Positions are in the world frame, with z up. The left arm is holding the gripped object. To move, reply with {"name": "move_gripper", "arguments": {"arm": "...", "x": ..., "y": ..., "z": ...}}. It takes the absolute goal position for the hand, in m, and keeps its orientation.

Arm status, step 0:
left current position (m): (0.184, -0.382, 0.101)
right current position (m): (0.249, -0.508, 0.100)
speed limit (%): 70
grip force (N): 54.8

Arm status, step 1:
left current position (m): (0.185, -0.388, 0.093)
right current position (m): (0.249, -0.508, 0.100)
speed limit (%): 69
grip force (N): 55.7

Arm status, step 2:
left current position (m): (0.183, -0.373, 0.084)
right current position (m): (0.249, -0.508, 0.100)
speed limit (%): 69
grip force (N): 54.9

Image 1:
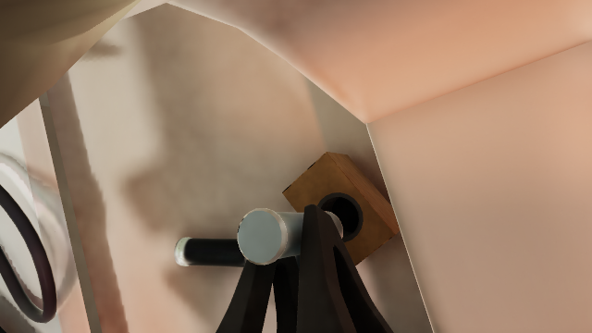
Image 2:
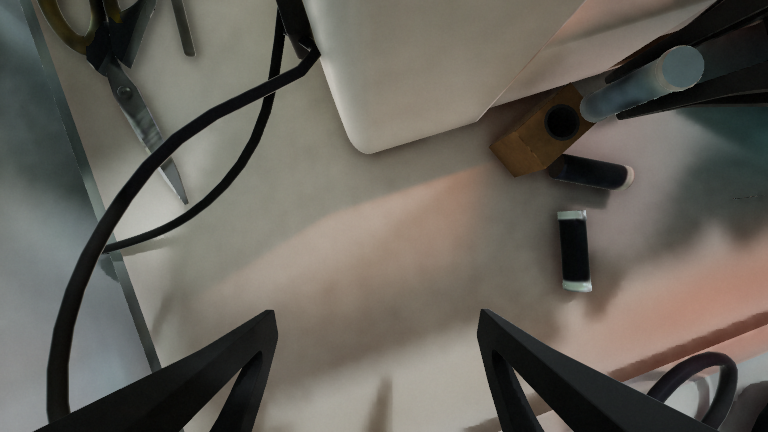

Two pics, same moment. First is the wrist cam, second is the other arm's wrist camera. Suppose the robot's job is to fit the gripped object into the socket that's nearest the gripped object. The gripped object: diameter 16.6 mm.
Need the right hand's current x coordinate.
0.249

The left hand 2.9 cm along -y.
{"name": "move_gripper", "arguments": {"arm": "left", "x": 0.183, "y": -0.402, "z": 0.084}}
